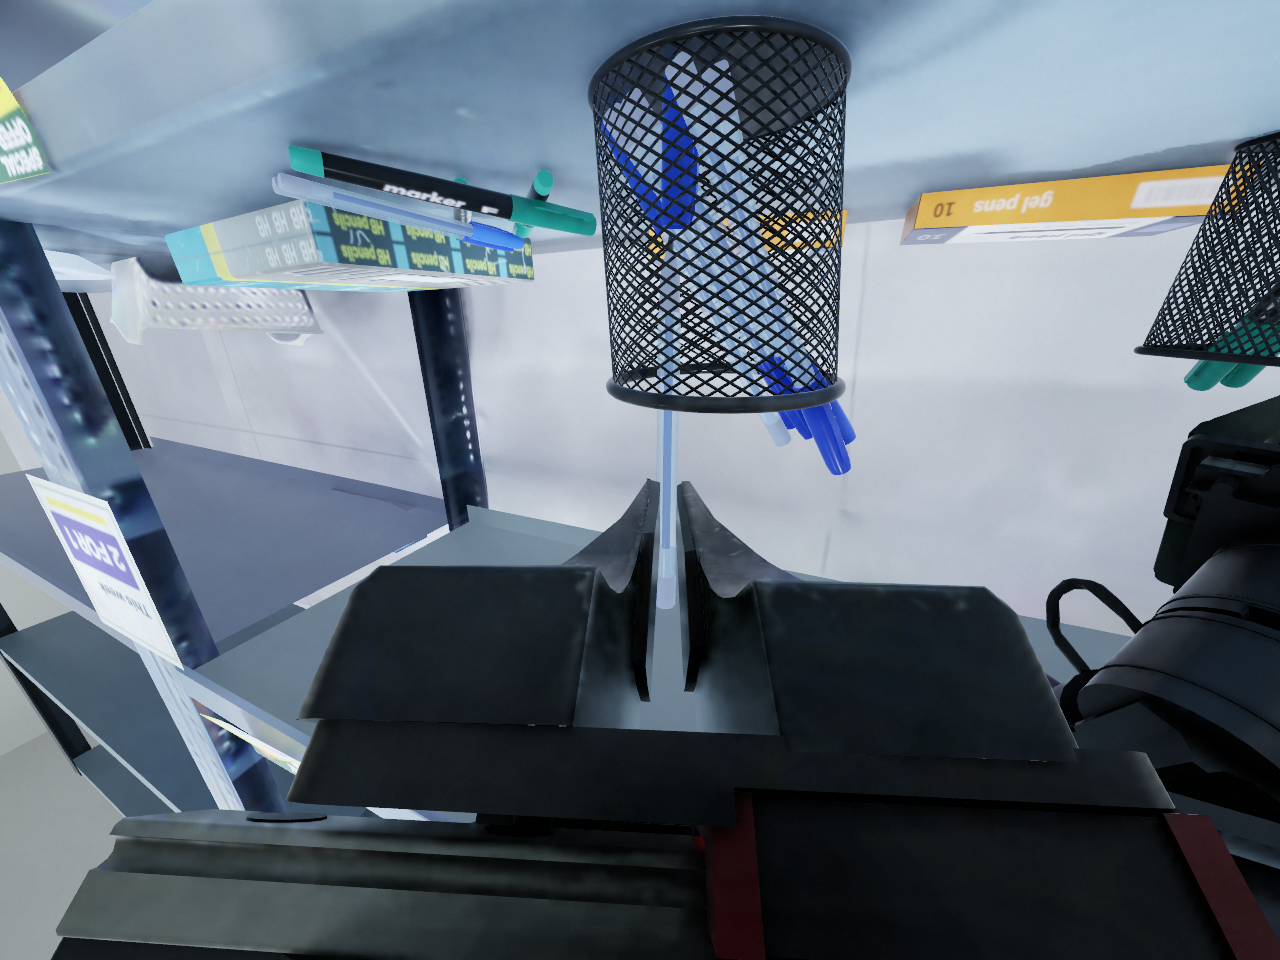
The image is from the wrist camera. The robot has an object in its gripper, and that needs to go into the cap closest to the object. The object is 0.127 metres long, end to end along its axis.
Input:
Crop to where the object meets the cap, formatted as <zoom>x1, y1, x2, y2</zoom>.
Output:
<zoom>600, 180, 730, 310</zoom>
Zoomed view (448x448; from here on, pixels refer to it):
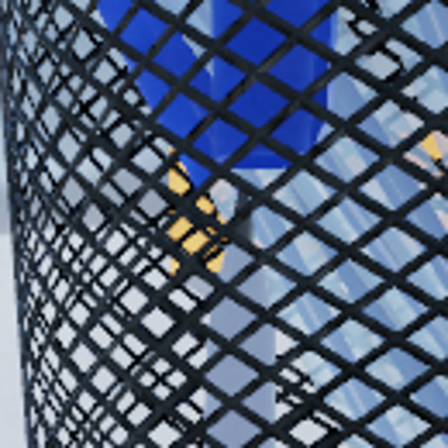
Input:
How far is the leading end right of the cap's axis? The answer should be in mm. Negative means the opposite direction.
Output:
-1.9
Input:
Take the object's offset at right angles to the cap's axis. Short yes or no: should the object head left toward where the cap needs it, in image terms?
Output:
No
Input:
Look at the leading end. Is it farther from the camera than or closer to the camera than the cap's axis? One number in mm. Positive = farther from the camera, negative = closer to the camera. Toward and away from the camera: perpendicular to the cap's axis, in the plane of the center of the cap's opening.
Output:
-0.3
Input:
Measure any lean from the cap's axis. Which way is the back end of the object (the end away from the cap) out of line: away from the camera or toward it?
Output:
Toward it
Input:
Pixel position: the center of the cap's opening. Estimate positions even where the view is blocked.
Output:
(264, 162)
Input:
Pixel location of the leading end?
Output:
(243, 179)
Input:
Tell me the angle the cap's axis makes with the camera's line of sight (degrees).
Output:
81 degrees
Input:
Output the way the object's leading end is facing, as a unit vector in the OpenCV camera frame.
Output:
[0.00, -0.99, -0.17]
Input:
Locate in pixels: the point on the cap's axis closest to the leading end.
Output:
(263, 179)
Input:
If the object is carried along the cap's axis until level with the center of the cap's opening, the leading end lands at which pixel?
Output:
(243, 162)
